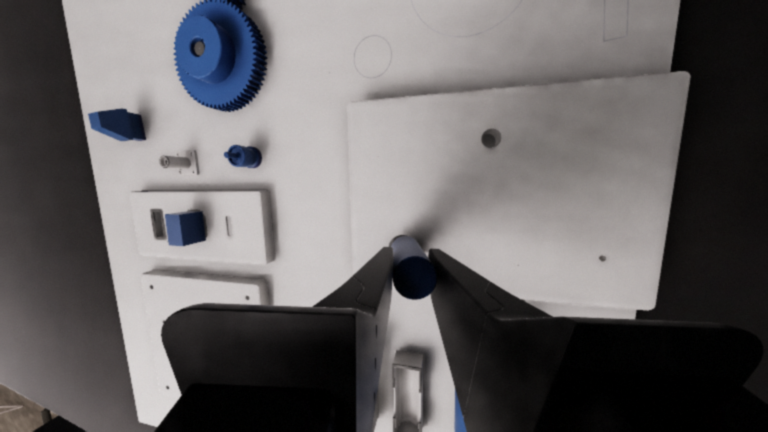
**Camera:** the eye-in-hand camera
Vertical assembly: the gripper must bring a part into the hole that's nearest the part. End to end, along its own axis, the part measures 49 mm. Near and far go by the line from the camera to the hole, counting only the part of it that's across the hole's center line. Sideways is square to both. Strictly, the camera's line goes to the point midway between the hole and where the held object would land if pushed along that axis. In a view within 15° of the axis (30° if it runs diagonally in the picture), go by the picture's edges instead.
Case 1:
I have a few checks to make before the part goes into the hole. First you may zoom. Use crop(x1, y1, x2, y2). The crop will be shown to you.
crop(350, 200, 450, 300)
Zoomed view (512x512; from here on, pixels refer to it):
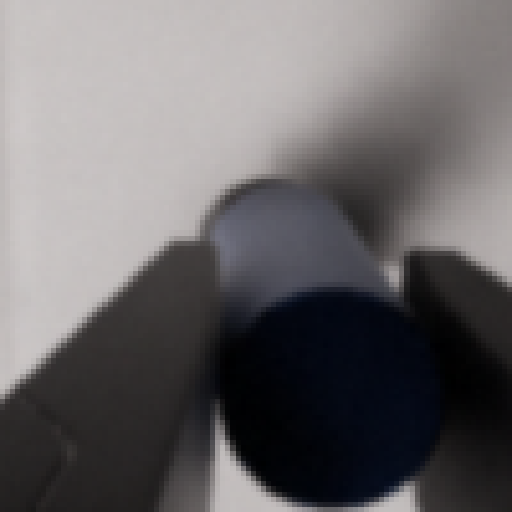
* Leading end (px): (282,255)
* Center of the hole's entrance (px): (272,254)
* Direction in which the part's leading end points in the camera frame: [0.01, -0.07, 1.00]
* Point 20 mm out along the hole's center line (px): (239,311)
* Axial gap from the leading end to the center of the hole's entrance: 2.6 mm
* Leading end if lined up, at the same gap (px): (268,260)
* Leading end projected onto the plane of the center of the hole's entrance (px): (285,249)
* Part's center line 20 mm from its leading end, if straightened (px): (250,315)

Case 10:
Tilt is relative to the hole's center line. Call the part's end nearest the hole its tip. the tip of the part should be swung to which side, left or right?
right

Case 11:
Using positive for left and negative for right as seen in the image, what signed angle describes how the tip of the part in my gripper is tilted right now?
9.4°

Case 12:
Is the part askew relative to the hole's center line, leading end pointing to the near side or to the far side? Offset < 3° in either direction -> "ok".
Far side

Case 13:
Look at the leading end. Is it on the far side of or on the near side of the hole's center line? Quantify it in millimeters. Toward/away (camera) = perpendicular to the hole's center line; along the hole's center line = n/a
1.3 mm to the near side

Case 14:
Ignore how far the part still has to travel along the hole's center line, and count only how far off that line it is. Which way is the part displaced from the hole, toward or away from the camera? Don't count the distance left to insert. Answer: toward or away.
toward

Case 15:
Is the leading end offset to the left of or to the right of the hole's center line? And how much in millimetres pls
1.0 mm right
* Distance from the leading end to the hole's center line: 1.6 mm
